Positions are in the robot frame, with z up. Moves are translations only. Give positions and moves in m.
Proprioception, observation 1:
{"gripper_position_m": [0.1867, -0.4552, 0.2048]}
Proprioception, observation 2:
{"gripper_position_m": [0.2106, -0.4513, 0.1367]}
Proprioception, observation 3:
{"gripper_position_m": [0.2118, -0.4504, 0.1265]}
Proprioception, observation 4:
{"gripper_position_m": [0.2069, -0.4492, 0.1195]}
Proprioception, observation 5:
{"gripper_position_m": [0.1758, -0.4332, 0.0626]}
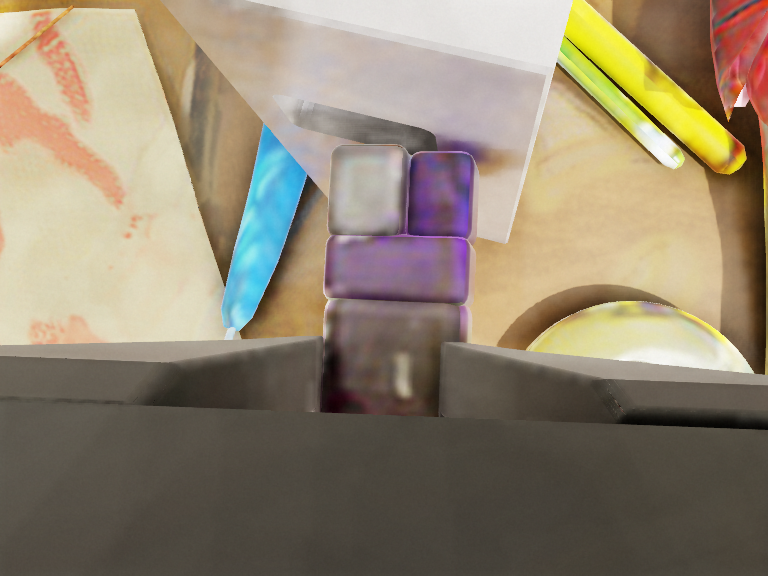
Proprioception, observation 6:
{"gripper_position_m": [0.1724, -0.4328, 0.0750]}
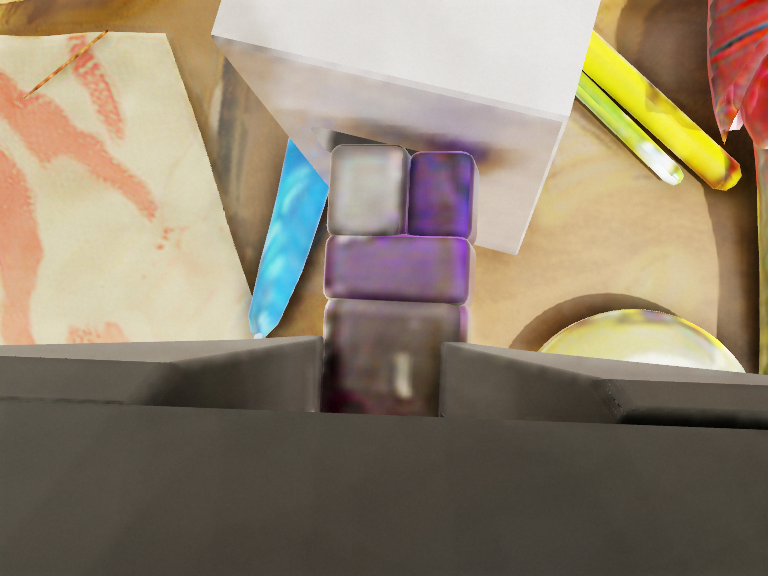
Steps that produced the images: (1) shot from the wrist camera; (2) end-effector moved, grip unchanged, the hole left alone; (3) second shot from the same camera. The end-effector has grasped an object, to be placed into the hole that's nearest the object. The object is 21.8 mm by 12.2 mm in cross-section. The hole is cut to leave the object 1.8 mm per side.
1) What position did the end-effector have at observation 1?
[0.1867, -0.4552, 0.2048]
